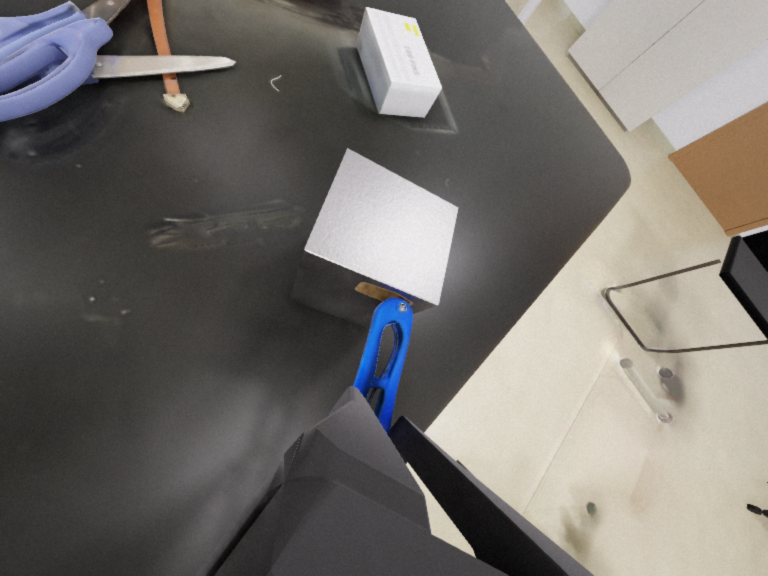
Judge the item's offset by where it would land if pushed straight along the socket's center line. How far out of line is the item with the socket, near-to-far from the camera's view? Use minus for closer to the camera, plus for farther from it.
-2.8 mm
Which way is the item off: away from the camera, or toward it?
toward
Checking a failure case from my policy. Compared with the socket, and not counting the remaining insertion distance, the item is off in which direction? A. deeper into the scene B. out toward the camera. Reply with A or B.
B
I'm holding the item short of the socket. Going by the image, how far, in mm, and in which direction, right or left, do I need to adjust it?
6.7 mm, left
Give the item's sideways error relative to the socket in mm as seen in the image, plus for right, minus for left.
+6.7 mm
